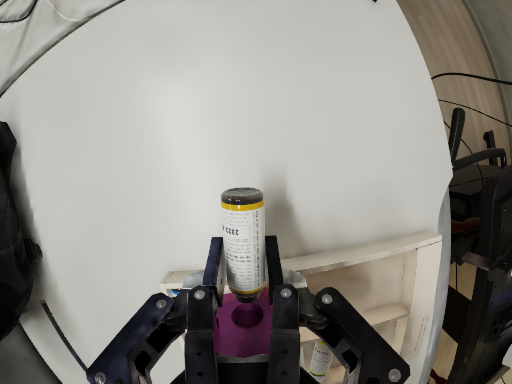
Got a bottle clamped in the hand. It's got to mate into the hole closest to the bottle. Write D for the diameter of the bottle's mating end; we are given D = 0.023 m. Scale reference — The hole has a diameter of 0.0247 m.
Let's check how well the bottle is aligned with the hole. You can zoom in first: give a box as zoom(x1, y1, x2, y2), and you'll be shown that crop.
zoom(160, 144, 400, 384)
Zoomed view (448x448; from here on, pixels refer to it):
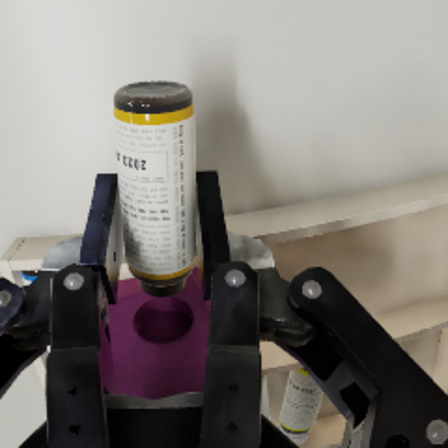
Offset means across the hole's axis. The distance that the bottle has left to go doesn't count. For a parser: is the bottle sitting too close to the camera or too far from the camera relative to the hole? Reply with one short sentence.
It is too close to the camera.
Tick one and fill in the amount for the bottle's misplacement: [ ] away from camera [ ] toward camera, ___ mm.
Toward camera, 6 mm
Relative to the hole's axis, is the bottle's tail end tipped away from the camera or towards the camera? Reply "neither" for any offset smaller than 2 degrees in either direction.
away
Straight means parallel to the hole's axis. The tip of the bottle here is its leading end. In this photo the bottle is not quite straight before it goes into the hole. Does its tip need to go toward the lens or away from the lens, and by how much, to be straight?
Away from the lens, 6°
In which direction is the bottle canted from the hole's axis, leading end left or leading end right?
left
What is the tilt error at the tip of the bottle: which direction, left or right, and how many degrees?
Left, 9°
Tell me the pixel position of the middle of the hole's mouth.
(163,318)
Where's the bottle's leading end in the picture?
(162,282)
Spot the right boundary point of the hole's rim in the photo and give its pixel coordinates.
(192,311)
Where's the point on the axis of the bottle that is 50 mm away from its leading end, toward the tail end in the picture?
(155,153)
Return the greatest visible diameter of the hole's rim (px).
61 px
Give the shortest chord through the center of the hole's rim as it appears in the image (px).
46 px
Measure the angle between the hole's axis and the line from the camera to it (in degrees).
39 degrees
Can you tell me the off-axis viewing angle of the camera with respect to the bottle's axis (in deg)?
50 degrees
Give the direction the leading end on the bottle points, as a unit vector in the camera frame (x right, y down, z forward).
[0.02, 0.97, 0.25]
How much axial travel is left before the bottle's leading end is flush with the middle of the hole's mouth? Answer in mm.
28 mm
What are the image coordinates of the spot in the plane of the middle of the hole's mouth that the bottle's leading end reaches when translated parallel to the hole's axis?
(174,328)
